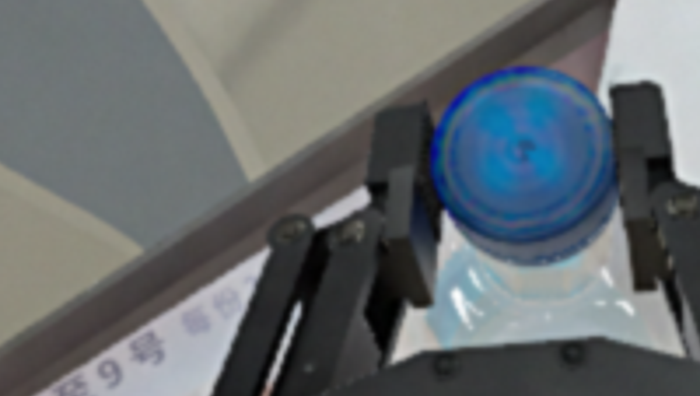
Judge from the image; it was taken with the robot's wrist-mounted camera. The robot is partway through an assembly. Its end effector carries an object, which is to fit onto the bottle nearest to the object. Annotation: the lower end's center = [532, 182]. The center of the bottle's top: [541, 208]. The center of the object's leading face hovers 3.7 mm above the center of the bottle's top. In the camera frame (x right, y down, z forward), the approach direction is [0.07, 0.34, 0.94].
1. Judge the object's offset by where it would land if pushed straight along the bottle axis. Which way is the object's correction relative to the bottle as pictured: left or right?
Right
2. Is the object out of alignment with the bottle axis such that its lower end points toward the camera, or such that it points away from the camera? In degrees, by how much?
away, 3 degrees
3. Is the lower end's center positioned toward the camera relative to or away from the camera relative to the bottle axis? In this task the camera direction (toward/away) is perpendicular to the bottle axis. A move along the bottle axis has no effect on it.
away
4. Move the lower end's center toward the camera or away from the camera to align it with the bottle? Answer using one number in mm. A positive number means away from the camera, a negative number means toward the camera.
-4
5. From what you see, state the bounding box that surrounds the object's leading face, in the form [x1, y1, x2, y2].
[446, 100, 621, 268]
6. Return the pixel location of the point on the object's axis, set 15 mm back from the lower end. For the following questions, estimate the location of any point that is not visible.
[522, 153]
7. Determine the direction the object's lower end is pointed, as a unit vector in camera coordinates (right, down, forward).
[0.16, 0.29, 0.95]
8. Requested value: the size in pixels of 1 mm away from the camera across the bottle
5.2
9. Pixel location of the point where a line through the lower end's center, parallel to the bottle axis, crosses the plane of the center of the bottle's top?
[533, 189]
